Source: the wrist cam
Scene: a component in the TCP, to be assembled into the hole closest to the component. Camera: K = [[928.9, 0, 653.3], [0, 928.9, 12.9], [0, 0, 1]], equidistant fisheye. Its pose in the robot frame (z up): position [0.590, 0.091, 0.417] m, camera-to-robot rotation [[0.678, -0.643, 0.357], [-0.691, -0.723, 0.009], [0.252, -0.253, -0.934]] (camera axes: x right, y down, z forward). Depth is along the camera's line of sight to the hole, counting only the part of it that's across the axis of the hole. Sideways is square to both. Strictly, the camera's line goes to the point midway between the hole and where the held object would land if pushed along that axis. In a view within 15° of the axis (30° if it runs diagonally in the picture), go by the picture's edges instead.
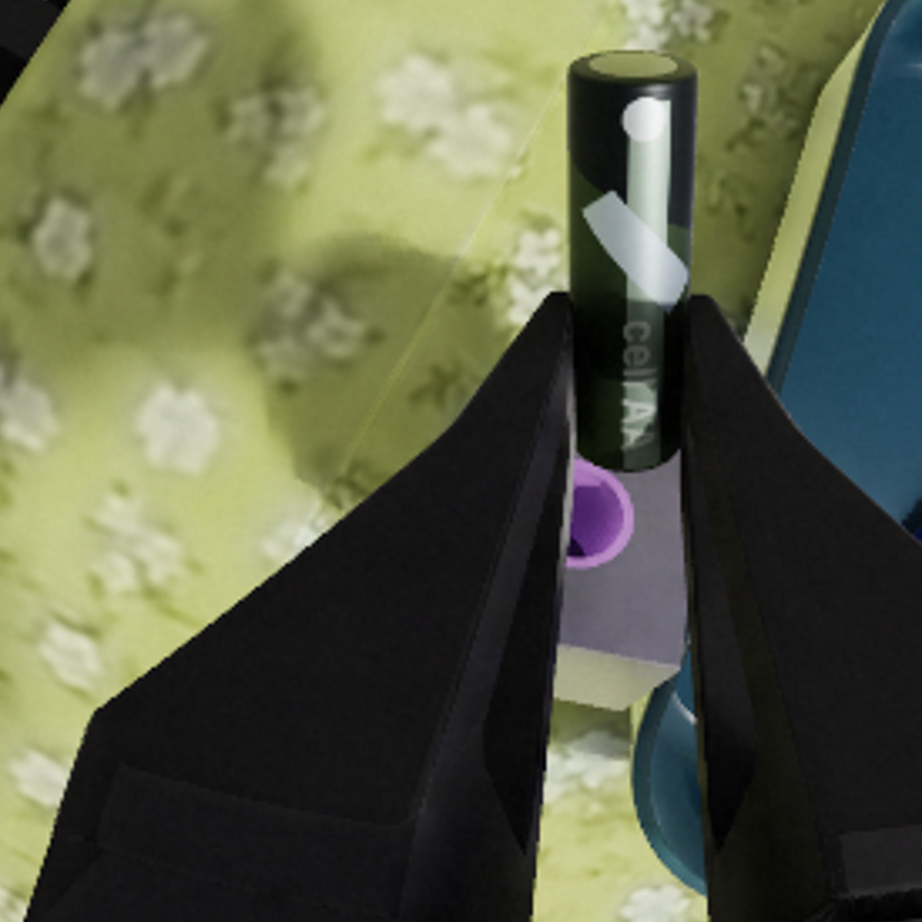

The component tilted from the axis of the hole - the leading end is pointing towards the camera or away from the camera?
towards
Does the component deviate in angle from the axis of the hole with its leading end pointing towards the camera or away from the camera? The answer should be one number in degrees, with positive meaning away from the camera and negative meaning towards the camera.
-18
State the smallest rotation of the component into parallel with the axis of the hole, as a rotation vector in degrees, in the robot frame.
[23, -14, -7]
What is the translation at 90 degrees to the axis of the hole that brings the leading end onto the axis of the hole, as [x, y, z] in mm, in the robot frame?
[3.8, 2.3, -3.3]
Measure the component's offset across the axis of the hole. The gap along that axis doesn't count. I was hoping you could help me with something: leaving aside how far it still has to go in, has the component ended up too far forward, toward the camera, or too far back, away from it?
forward
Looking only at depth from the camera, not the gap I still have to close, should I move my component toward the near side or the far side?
Toward the far side.
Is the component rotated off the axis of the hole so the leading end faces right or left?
right
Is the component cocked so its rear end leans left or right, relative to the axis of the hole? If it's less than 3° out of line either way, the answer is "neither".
left
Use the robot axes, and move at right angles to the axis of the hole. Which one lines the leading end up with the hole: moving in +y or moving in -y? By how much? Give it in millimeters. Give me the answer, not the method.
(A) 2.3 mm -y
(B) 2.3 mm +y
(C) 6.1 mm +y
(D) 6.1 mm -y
B
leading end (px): [627, 448]
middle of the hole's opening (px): [574, 512]
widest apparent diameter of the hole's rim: 102 px
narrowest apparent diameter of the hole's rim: 88 px
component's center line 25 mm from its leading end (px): [629, 279]
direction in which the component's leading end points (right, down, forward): [-0.02, 0.98, 0.21]
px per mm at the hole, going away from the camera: 5.5
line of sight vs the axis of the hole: 25°
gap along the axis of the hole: 36.1 mm
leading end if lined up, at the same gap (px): [629, 411]
